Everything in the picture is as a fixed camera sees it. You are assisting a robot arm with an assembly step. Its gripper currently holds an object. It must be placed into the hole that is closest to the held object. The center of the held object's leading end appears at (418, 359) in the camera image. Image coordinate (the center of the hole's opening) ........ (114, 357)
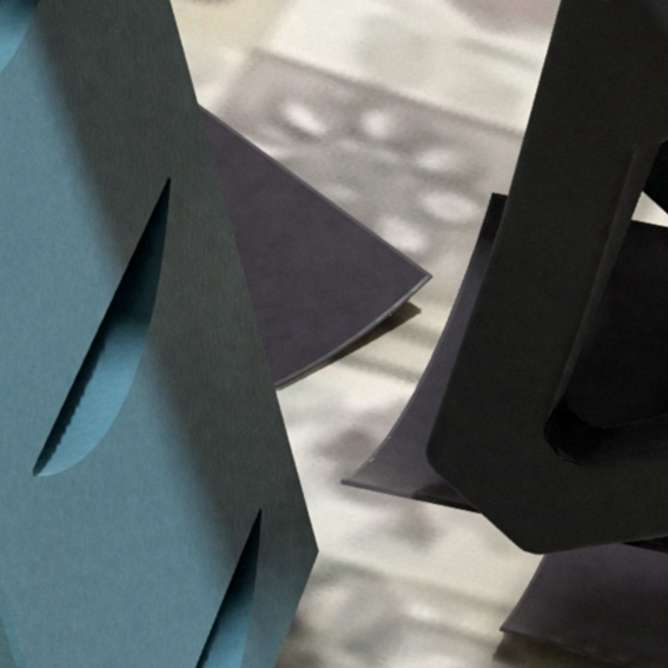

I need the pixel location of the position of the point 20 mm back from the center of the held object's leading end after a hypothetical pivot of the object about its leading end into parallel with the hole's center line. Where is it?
(616, 348)

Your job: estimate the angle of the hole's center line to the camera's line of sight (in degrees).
70°

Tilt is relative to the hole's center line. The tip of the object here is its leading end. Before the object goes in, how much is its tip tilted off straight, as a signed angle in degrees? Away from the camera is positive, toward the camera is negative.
-4°

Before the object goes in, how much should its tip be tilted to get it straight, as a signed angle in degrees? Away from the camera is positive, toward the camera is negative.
+4°

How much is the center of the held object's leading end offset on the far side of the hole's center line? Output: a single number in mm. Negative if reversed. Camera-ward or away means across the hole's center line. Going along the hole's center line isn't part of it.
0

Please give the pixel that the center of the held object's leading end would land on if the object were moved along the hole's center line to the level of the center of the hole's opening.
(115, 377)

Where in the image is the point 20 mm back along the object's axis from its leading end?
(616, 400)

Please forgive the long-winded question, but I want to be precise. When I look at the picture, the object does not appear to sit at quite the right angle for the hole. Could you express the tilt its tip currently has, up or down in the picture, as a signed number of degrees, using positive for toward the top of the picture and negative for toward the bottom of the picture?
+15°

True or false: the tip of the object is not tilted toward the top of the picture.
False
